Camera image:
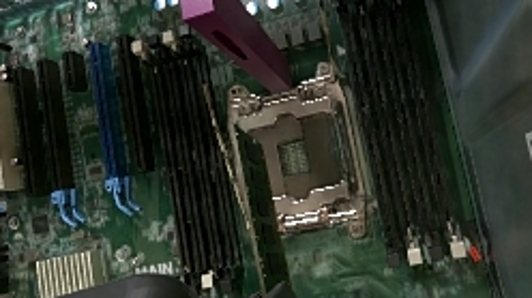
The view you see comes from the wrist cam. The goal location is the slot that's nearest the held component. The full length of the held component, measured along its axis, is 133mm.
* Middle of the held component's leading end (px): x=247, y=135
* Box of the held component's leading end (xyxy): [229, 122, 262, 145]
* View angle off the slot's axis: 66.3 deg
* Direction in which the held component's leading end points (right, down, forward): [-0.22, -0.94, 0.27]
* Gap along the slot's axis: 35.7 mm
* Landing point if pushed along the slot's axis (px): x=232, y=52
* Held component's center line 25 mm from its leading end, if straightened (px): x=258, y=195

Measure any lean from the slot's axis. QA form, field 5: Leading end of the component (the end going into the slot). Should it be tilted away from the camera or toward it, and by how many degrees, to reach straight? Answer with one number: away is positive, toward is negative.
-9.8°

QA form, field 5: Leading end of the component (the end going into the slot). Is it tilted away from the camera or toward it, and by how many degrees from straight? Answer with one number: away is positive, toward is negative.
9.8°

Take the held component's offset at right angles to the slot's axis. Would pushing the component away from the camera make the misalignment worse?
Yes

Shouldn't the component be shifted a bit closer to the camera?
Yes
